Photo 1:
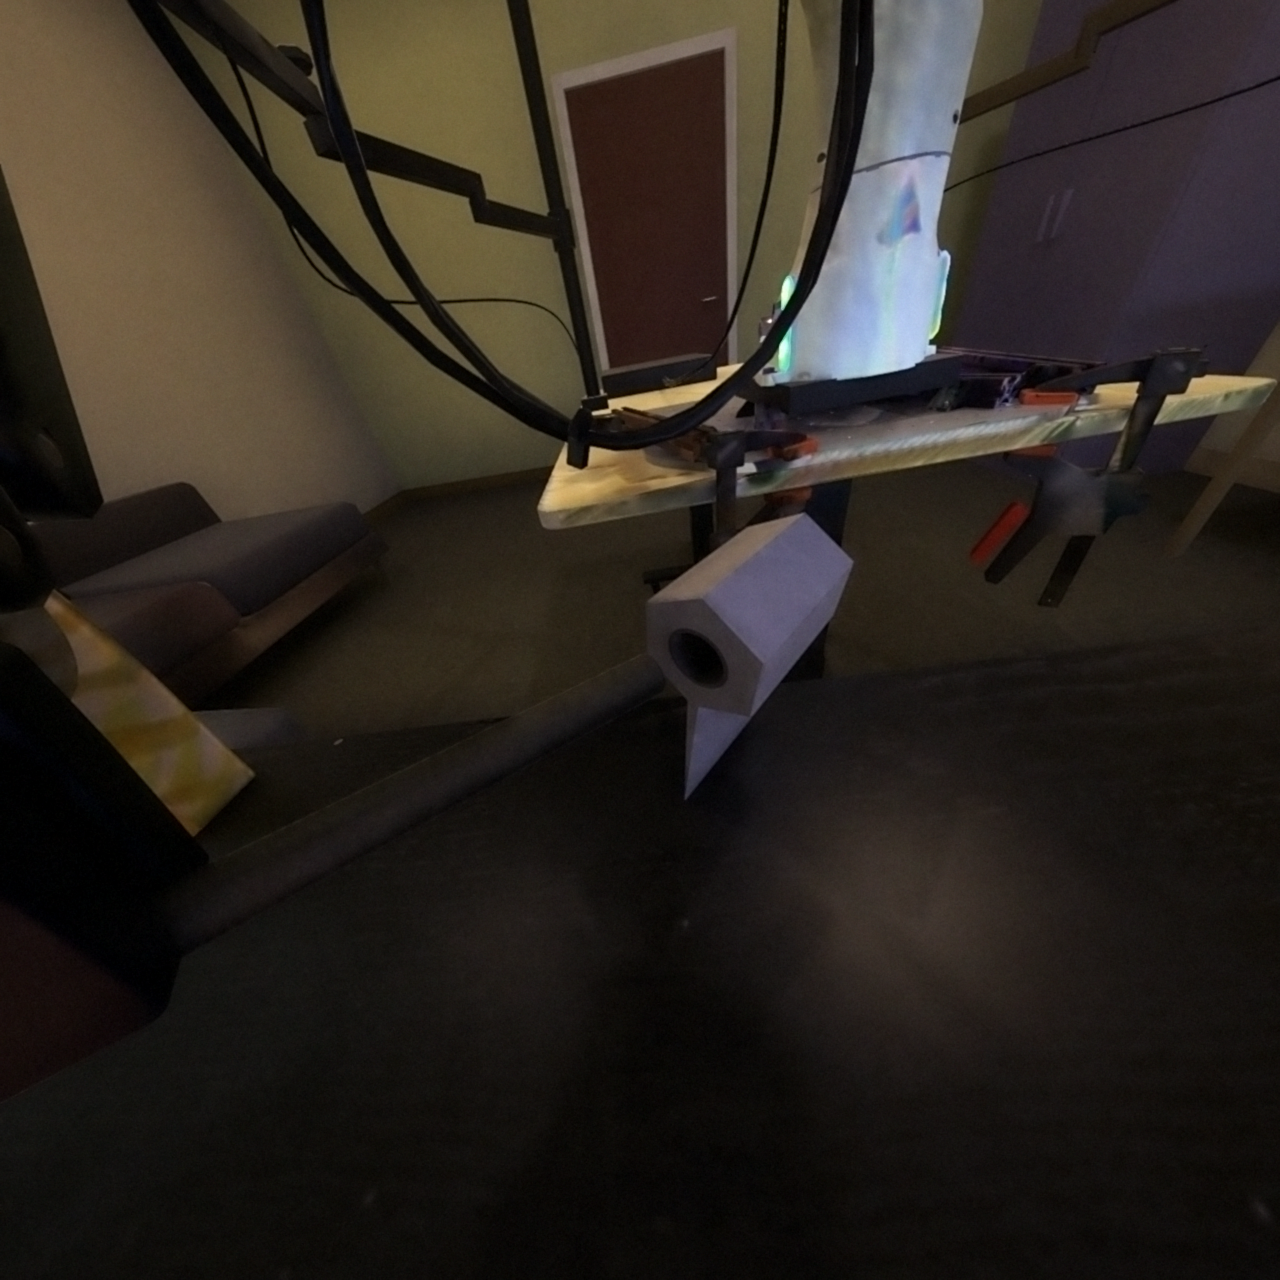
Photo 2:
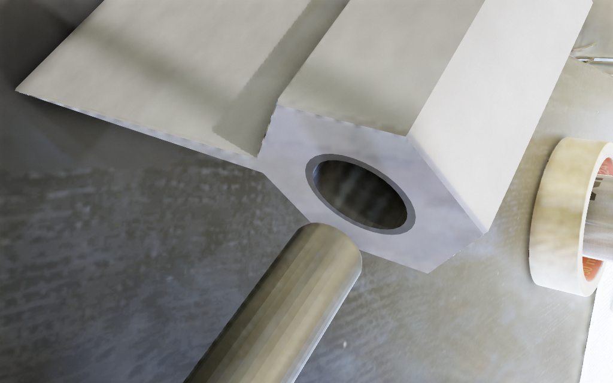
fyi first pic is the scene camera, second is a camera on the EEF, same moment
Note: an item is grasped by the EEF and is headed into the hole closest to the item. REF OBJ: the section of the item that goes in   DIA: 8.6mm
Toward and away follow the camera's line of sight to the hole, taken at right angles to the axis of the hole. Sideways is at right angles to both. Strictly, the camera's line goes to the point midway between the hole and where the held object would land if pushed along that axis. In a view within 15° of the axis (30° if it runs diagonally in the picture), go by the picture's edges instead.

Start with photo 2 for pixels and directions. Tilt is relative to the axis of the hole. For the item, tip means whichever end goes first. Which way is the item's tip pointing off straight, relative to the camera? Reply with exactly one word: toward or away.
away

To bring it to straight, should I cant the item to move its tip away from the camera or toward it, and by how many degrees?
Tip toward the camera, 13°

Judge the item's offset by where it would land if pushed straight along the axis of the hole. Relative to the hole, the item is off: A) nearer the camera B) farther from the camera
A

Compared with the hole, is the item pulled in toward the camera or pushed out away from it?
Pulled in
